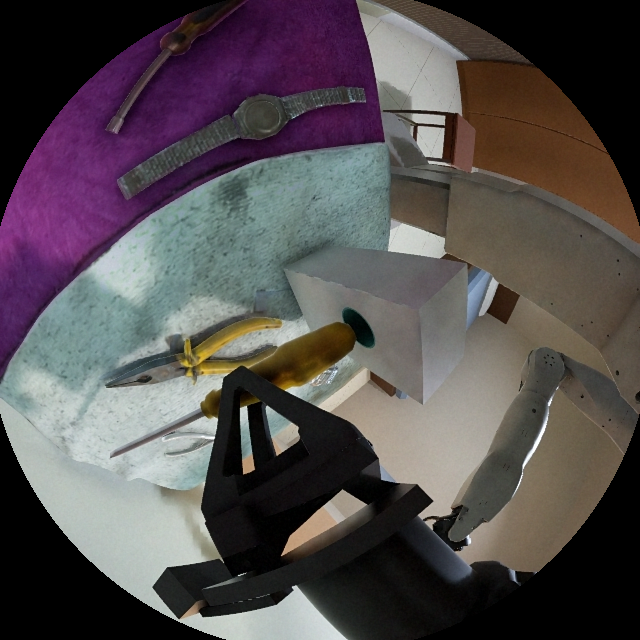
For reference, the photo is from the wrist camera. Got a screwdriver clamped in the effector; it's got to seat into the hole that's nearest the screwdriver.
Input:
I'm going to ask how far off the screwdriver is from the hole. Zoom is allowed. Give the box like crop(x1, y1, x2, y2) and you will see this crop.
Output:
crop(240, 260, 420, 440)
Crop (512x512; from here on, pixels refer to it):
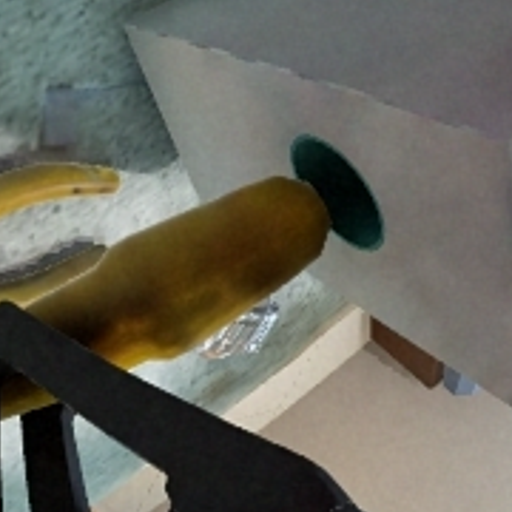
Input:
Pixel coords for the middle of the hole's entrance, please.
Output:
(335, 194)
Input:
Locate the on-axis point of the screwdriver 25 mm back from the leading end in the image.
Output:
(211, 264)
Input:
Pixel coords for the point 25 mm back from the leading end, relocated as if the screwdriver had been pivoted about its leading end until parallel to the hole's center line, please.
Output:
(222, 273)
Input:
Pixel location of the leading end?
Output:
(318, 203)
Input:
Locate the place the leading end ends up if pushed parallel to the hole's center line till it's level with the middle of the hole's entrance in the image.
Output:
(333, 192)
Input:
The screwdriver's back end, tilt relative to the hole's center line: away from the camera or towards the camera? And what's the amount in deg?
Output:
11° away
